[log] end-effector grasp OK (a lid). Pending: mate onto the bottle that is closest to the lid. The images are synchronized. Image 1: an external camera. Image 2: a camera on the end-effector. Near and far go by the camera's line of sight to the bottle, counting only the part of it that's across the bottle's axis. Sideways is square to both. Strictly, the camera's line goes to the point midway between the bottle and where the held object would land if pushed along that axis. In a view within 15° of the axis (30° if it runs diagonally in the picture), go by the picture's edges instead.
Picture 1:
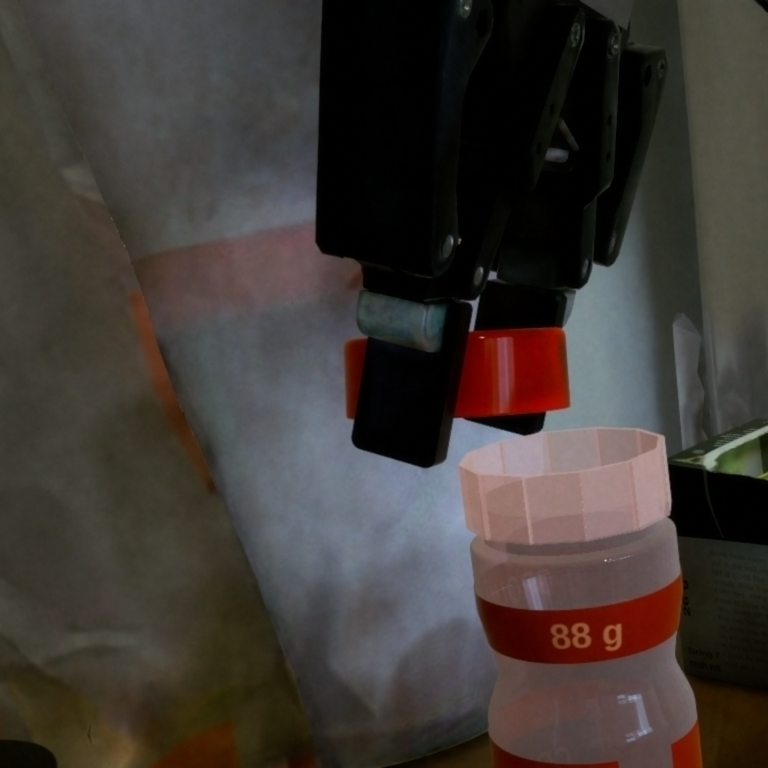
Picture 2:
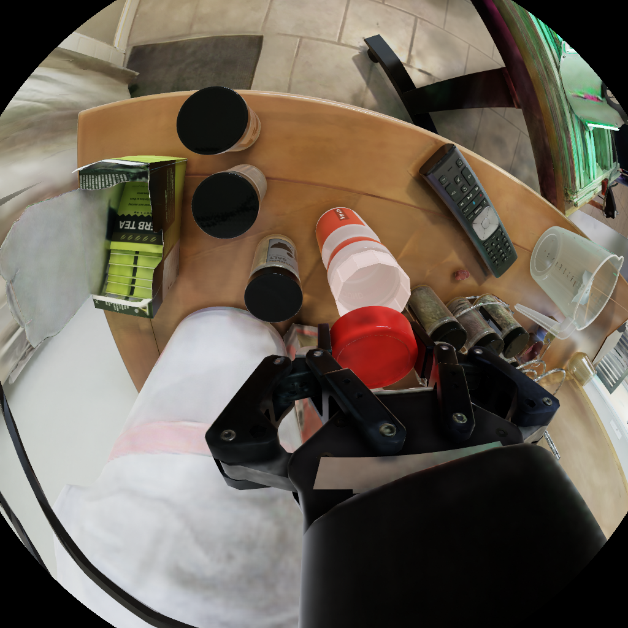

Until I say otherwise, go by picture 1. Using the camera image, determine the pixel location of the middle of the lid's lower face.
(458, 412)

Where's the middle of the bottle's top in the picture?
(561, 450)

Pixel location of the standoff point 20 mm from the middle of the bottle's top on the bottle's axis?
(551, 366)

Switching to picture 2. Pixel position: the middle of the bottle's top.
(374, 297)

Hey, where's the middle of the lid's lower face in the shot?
(370, 340)

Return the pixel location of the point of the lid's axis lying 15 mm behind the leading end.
(373, 357)

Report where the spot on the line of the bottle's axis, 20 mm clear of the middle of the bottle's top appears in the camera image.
(385, 317)

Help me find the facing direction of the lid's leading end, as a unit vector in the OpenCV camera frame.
[0.05, -0.60, 0.80]

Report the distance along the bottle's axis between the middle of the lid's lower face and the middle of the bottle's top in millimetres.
9.5 mm

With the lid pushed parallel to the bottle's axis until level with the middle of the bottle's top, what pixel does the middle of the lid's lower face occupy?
(366, 330)

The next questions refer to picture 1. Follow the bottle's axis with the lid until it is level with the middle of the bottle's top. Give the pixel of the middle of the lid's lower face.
(463, 451)

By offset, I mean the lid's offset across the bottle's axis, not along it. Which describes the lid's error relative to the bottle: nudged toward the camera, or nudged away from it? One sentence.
It's nudged away from the camera.

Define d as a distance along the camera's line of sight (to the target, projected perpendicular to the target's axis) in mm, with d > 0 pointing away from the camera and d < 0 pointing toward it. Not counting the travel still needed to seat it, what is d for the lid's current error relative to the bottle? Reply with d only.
13.0

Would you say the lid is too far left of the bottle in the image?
Yes

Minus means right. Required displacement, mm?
-23.1 mm

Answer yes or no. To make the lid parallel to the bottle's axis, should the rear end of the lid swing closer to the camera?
yes

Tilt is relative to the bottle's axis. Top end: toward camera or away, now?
away

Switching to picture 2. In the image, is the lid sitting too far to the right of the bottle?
No

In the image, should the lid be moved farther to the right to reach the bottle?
Yes
